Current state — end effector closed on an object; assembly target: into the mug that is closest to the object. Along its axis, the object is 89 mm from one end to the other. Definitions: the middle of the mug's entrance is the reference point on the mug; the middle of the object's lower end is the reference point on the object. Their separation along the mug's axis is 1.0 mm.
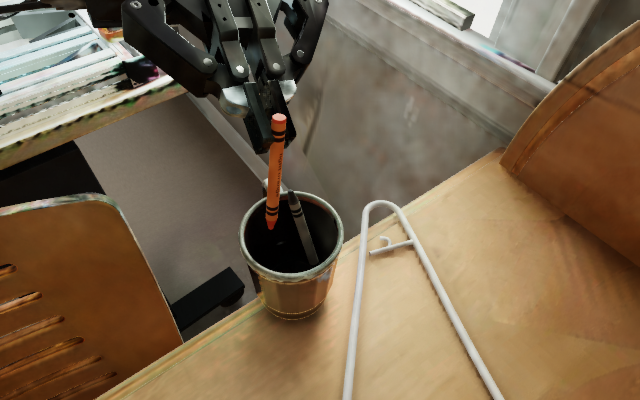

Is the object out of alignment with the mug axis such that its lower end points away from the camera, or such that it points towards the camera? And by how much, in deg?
towards, 8°
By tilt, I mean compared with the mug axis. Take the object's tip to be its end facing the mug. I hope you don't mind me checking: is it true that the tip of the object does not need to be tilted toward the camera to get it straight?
Yes
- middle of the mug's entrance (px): (291, 230)
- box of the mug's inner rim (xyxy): [242, 194, 339, 272]
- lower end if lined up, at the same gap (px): (291, 229)
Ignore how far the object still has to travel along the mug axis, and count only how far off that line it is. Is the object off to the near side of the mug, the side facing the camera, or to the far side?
far
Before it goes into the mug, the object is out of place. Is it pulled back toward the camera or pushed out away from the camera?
Pushed out
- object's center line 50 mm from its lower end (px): (274, 172)
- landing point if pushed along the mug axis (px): (270, 229)
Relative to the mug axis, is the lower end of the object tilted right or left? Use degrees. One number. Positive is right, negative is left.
-7
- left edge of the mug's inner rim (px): (242, 234)
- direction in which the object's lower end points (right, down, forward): [-0.13, 0.74, 0.66]
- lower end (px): (270, 228)
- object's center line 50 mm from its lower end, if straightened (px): (265, 180)
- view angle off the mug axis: 35°
